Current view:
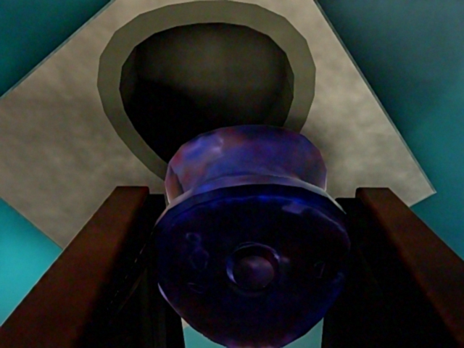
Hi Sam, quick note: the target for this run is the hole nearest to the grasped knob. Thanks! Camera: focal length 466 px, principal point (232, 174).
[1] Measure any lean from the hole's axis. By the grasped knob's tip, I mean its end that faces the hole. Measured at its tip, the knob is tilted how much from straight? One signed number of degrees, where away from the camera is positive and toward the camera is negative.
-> +7°

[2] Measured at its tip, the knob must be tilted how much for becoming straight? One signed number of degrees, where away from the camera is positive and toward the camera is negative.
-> -7°

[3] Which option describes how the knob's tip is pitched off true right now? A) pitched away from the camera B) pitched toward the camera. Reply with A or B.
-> A

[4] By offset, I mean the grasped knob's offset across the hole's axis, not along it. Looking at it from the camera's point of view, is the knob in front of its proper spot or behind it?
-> behind

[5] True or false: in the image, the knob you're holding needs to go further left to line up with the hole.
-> True
